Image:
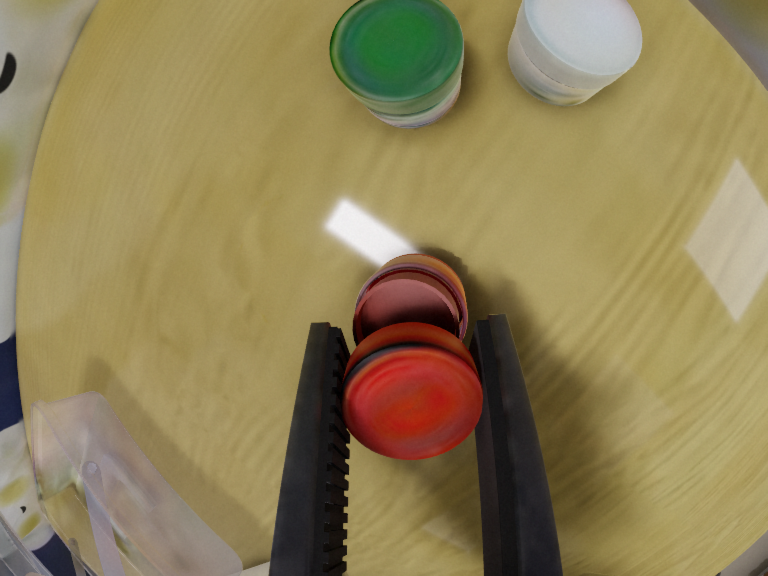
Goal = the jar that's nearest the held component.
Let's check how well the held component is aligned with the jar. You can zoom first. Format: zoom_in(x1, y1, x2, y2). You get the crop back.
zoom_in(250, 150, 570, 470)
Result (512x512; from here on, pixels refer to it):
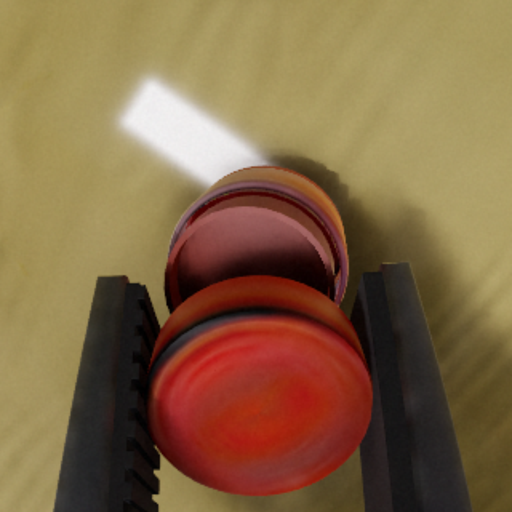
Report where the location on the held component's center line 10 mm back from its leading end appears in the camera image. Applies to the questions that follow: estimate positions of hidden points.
(258, 407)
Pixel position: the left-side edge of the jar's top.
(165, 267)
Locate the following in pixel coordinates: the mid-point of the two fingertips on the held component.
(255, 311)
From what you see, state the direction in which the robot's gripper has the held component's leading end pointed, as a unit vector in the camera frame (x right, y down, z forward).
[0.05, -0.28, 0.96]
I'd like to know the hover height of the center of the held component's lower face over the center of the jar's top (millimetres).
5
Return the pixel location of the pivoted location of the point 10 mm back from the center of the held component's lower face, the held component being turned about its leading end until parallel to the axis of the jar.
(249, 404)
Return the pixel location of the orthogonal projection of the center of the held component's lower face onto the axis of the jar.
(244, 303)
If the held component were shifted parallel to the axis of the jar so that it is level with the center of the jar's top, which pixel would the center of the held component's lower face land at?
(260, 358)
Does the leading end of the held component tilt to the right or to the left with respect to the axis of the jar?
Left
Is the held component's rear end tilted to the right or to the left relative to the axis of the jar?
Right
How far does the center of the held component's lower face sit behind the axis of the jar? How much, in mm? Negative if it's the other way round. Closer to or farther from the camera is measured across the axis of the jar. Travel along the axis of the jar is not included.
+11
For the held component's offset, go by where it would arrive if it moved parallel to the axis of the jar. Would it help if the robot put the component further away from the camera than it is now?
No
